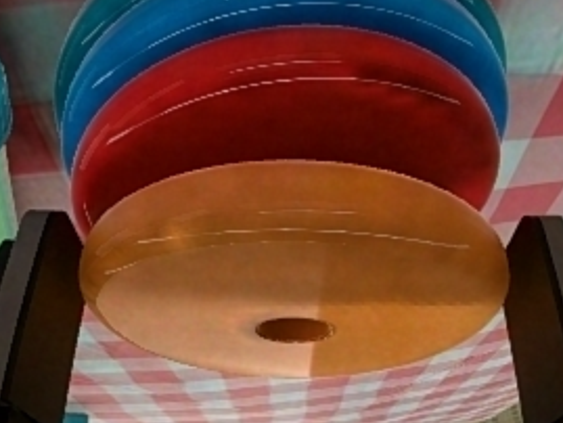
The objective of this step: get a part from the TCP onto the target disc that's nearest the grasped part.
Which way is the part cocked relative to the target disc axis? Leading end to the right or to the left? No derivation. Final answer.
right
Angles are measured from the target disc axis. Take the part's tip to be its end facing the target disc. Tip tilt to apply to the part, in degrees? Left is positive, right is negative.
+8°
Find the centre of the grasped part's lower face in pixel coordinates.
(294, 274)
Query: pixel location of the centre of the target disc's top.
(293, 227)
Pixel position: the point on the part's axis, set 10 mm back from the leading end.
(293, 317)
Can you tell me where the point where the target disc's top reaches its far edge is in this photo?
(303, 305)
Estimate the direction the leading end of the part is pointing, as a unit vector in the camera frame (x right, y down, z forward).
[-0.01, -0.81, 0.59]
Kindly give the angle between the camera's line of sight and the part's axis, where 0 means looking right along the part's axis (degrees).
65 degrees
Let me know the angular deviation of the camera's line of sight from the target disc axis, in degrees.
60 degrees
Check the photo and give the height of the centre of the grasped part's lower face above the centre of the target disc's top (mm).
10.9 mm
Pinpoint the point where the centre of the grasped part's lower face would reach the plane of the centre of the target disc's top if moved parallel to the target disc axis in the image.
(287, 230)
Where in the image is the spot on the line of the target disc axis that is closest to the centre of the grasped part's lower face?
(299, 271)
